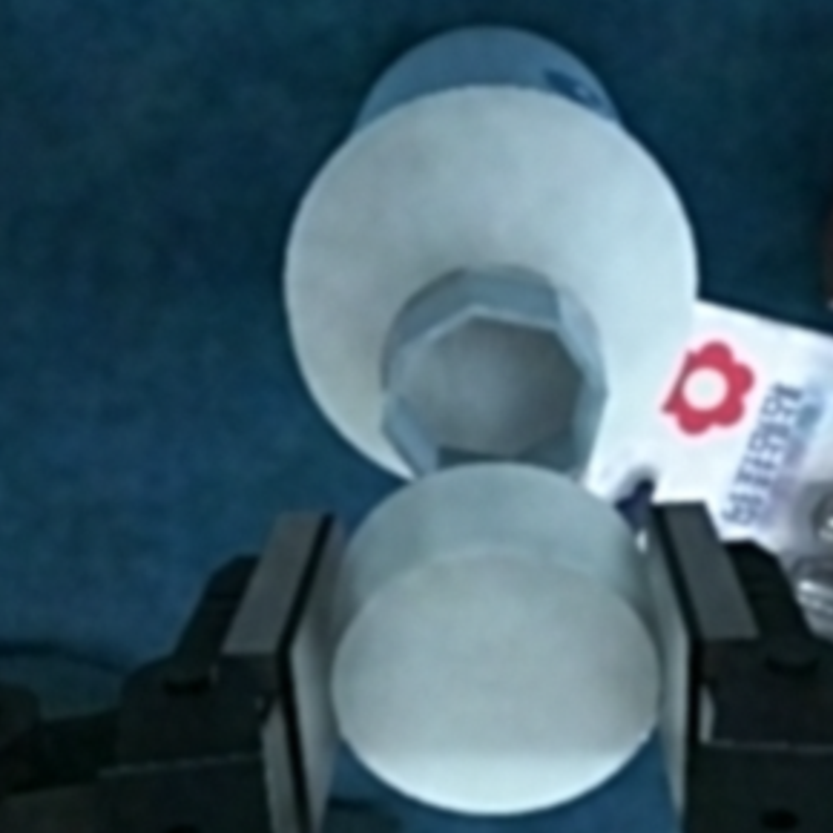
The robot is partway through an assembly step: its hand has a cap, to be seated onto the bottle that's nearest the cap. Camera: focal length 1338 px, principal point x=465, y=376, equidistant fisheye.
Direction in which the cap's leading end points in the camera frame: [0.00, -0.41, 0.91]
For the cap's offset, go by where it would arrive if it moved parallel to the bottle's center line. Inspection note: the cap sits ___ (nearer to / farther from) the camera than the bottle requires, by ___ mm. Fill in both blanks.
Farther from, 10.0 mm
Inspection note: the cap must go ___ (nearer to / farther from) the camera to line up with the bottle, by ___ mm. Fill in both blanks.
Nearer to, 10.0 mm
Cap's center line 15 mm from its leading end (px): x=496, y=680
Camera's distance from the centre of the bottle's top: 17.6 cm
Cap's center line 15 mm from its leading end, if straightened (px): x=495, y=677
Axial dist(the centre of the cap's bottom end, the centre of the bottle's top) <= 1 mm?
No
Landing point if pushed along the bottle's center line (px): x=492, y=480
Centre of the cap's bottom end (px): x=494, y=601
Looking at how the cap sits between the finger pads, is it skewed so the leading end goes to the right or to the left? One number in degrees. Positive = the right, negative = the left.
-1.0
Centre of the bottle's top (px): x=493, y=412
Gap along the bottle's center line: 30.4 mm
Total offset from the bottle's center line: 10.0 mm
